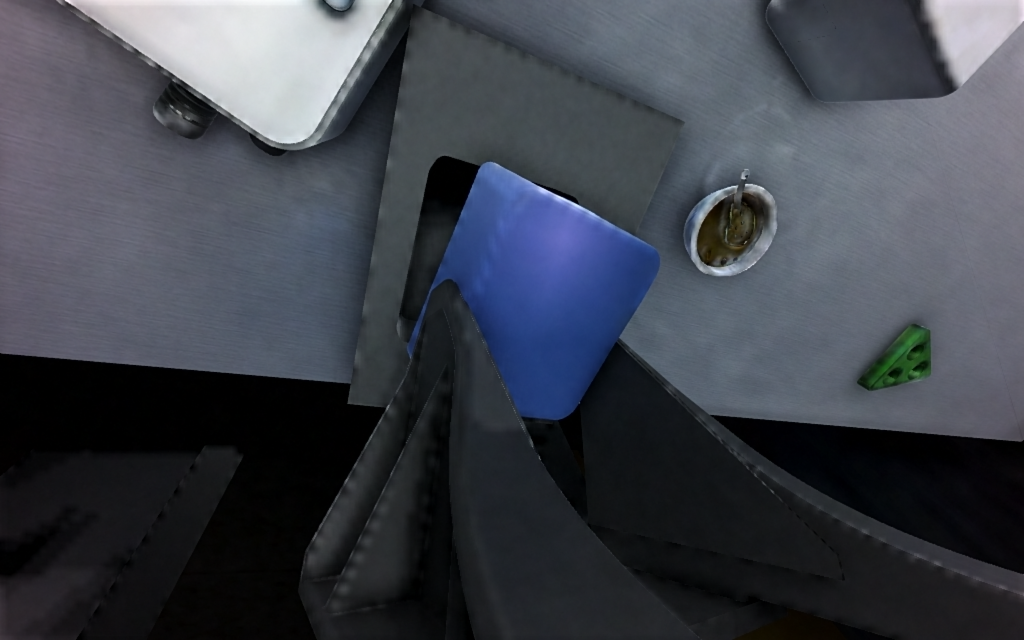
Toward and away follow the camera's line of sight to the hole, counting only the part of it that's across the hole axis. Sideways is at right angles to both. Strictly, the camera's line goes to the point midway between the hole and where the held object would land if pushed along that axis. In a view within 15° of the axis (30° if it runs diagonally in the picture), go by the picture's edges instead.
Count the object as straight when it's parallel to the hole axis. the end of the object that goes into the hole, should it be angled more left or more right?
right
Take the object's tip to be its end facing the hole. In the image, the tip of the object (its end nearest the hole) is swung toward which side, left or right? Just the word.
left
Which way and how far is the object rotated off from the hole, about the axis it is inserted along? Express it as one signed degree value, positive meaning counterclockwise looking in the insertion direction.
-9°
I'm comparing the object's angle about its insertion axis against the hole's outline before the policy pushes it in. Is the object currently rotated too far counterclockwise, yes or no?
No.
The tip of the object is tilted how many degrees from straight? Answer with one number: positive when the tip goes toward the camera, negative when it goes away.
+7°
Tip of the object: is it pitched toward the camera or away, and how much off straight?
Toward, 7°
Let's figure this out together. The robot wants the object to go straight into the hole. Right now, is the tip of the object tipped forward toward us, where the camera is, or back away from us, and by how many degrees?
Forward toward us, 7 degrees.
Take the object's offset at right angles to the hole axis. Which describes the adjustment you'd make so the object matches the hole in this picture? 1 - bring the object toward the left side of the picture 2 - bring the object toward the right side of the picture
1
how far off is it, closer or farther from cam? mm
farther, 3.7 mm
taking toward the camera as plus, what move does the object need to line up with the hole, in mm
+3.7 mm
